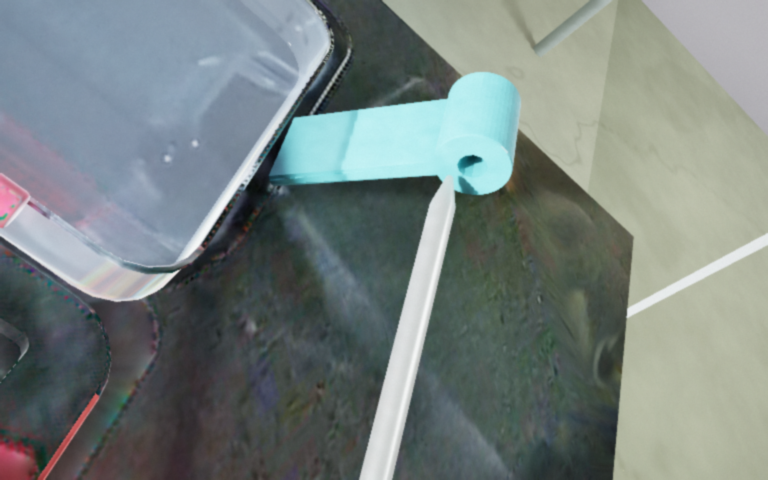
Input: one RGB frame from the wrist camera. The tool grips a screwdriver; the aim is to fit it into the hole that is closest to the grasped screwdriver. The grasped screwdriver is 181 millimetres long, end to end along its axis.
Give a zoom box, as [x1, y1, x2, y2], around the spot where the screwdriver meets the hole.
[360, 130, 550, 320]
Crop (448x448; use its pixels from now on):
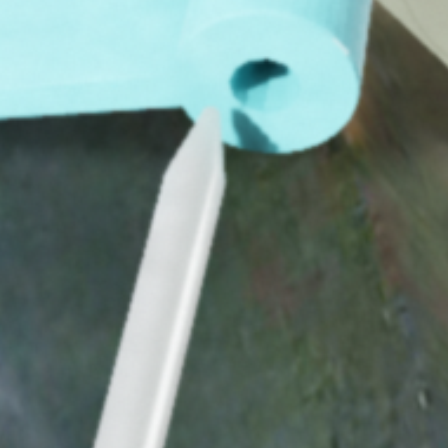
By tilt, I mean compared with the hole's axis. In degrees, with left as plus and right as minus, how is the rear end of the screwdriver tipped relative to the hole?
+2.4°
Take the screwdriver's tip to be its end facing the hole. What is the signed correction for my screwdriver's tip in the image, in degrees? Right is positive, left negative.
-2.4°
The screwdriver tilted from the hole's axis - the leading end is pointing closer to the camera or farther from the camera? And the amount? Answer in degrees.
closer, 8.6 degrees
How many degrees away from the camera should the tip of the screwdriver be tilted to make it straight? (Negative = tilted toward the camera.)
8.6°
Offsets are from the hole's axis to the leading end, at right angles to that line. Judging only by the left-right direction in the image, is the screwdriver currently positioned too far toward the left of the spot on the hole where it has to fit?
Yes
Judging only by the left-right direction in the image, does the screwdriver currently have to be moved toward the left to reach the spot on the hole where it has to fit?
No
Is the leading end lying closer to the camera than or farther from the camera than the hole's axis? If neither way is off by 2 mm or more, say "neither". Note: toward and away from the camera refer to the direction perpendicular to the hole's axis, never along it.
neither
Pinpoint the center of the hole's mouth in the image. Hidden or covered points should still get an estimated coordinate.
(265, 86)
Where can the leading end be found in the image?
(211, 111)
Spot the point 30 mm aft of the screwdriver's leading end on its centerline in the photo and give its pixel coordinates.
(141, 384)
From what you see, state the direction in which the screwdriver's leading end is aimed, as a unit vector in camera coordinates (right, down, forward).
[0.24, -0.81, 0.53]
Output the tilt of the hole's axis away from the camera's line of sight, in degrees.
42.3 degrees
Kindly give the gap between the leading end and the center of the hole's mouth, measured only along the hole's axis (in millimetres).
3 mm
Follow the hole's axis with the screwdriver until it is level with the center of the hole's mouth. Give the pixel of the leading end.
(216, 88)
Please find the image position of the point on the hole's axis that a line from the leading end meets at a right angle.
(261, 109)
